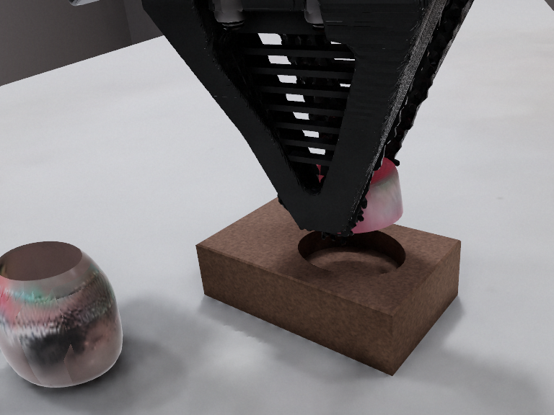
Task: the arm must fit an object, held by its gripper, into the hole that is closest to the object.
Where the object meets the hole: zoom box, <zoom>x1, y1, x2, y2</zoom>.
<zoom>210, 110, 420, 320</zoom>
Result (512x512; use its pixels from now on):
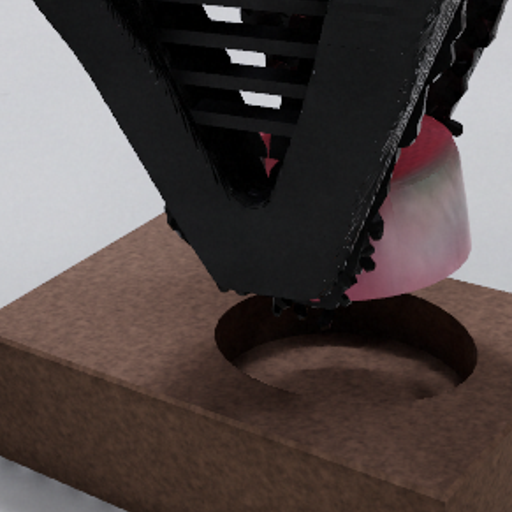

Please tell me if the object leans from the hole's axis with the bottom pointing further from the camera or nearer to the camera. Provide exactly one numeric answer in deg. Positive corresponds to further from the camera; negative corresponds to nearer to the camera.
1

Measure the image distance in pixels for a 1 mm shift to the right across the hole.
7.7

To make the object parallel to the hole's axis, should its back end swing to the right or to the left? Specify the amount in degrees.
8° right

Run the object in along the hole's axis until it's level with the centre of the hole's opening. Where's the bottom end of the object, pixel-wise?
(345, 336)

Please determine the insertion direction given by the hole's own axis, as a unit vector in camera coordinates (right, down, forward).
[0.09, 0.90, 0.42]

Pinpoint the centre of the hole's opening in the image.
(345, 337)

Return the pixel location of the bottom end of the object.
(341, 244)

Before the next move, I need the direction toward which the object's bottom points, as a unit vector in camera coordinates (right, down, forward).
[0.22, 0.88, 0.42]

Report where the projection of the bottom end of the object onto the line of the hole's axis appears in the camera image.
(342, 245)
